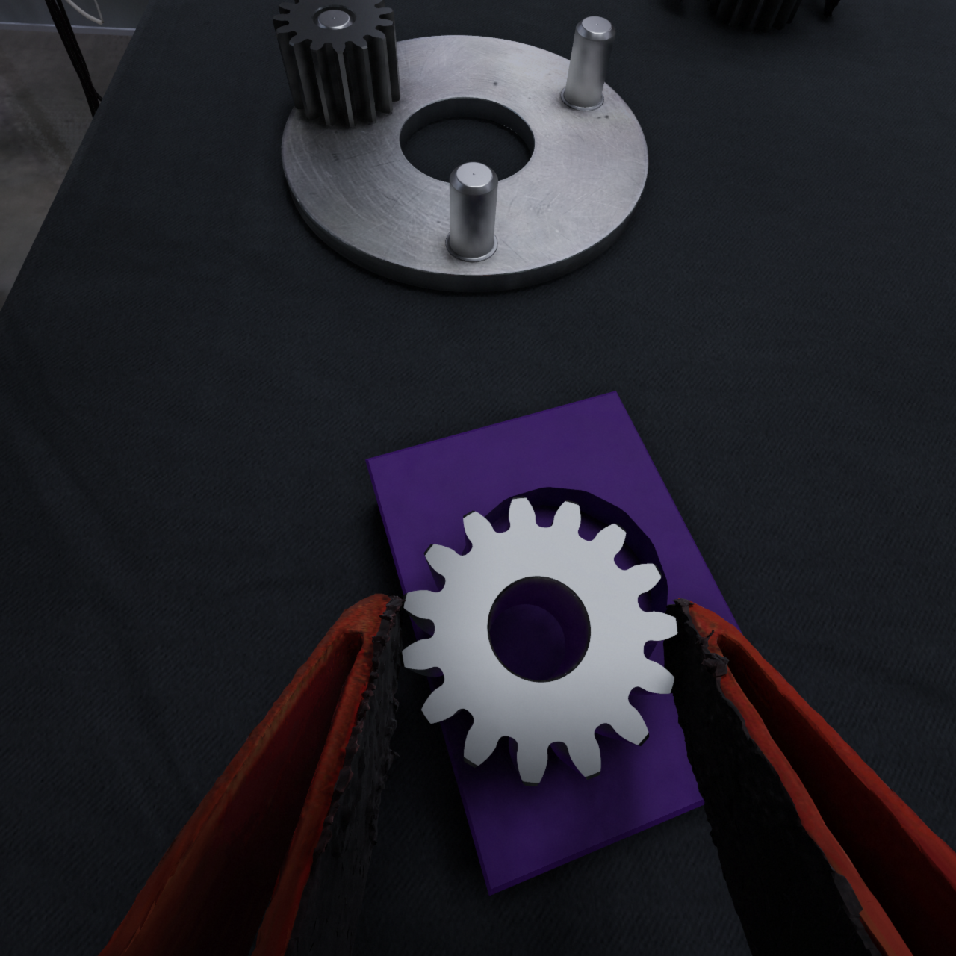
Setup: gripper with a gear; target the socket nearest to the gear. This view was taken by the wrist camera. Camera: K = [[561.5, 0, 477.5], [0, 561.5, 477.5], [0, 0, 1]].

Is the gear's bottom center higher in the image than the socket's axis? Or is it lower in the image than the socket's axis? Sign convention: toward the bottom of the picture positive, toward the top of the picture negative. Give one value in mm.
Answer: 13.8

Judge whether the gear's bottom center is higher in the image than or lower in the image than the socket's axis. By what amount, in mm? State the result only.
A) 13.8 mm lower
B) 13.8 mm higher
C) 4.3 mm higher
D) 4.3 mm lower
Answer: A

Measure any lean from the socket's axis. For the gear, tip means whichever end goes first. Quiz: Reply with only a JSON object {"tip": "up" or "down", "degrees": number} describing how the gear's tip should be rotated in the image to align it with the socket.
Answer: {"tip": "down", "degrees": 3}

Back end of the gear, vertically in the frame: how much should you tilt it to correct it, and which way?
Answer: 3°, up

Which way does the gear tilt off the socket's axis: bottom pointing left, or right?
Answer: right

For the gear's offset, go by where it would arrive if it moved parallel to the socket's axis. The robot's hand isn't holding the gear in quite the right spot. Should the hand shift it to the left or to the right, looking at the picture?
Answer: It should shift it to the right.
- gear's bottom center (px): (526, 643)
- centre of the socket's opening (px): (562, 583)
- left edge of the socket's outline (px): (456, 582)
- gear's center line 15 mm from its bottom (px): (532, 635)
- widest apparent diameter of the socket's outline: 218 px
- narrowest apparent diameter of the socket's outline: 200 px
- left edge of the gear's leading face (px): (416, 643)
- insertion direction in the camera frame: [-0.04, 0.43, 0.90]
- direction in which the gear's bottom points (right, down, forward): [0.01, 0.37, 0.93]
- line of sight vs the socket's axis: 18°
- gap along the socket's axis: 7.6 mm
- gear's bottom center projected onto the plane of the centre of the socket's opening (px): (521, 649)
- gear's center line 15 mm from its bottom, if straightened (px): (536, 629)
